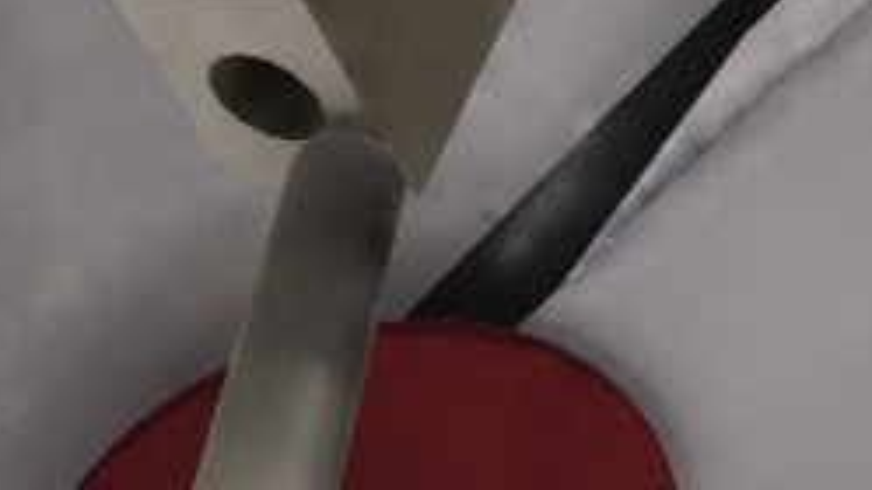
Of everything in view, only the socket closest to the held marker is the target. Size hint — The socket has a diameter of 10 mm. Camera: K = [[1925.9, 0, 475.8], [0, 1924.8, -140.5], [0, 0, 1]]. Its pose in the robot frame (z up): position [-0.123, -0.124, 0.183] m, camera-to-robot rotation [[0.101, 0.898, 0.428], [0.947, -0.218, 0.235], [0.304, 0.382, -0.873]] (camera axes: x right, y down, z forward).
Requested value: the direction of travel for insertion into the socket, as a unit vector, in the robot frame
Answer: [-0.29, 0.64, -0.71]
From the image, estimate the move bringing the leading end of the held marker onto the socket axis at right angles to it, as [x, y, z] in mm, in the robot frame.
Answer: [-3.8, -6.2, -4.0]
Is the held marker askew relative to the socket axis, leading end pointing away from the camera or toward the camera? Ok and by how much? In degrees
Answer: Away, 15°
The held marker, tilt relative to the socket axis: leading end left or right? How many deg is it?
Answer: Left, 9°
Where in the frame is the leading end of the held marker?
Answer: (349, 172)
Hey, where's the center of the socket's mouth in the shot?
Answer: (266, 98)
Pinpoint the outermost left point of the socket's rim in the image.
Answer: (208, 66)
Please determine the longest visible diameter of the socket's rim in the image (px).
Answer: 129 px
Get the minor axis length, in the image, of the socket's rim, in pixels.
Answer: 68 px
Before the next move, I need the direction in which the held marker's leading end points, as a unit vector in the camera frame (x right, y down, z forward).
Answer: [0.13, -0.57, 0.81]
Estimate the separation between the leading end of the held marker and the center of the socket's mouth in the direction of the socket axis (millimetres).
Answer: 2.5 mm
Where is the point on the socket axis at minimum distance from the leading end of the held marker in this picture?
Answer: (251, 123)
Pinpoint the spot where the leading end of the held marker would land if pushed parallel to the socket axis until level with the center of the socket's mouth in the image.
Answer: (363, 146)
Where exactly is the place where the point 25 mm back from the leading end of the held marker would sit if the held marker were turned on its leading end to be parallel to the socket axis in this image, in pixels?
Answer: (198, 462)
